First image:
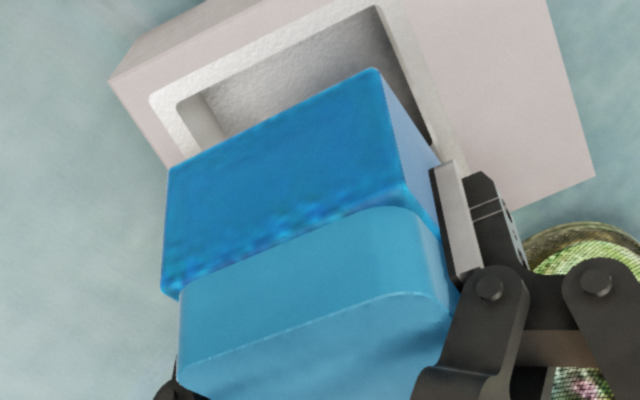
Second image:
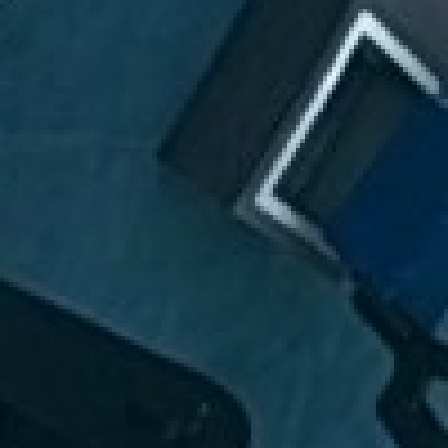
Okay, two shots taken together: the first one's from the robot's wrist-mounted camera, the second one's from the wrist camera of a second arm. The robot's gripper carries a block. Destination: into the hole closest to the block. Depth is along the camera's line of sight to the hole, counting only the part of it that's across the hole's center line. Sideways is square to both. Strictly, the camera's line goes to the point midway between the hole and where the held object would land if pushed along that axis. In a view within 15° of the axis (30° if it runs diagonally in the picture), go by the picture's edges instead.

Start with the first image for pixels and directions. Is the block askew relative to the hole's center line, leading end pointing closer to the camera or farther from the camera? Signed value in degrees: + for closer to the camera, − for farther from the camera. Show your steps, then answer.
If it were straight, the block would be seen about 28° from end-on
It's seen about 51° from end-on
Its back end leans 51 - 28 = 23° farther from the camera, so its leading end points closer to the camera
Answer: 23

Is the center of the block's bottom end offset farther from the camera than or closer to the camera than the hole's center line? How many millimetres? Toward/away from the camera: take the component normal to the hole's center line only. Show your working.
The first image: leading end at (323, 182), hole at (322, 148)
The second image: leading end at (387, 167), hole at (353, 142)
Let g be the gap along the axis, d the offset away from the first image's camera, and s the offset to the right in the first image
s ≈ -1.1 mm
In the first image it looks 9.5 mm out along the axis: 0.42 g + 0.91 d + 0.01 s = 9.5
In the second image it looks 17.6 mm out along the axis: 0.83 g + 0.52 d + 0.21 s = 17.6
Solving: g = 21.0 mm, d = 0.8 mm
Answer: farther, 0.8 mm

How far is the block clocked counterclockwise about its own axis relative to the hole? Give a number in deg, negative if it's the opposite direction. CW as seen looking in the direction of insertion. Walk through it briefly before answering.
Across its leading end, its midline runs from (234, 222) to (424, 137)
Matched to the hole, that would run from (228, 216) to (428, 144)
So it's rolled about 6° counterclockwise
Answer: 6
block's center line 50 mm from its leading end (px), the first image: (345, 343)
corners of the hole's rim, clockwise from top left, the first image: (172, 104), (378, 1), (457, 188), (277, 267)
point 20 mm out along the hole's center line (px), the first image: (327, 178)
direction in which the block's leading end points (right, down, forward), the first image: [-0.10, -0.78, 0.61]
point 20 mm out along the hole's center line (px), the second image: (387, 162)
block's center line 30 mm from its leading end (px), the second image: (440, 215)
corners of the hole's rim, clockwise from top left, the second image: (362, 29), (429, 93), (340, 245), (268, 193)
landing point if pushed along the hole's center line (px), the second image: (352, 145)
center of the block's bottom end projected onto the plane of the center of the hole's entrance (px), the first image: (319, 150)

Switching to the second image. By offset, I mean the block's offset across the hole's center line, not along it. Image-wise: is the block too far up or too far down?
Too far down

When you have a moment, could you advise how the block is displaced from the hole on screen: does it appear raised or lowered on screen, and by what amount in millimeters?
Lowered, 1.2 mm
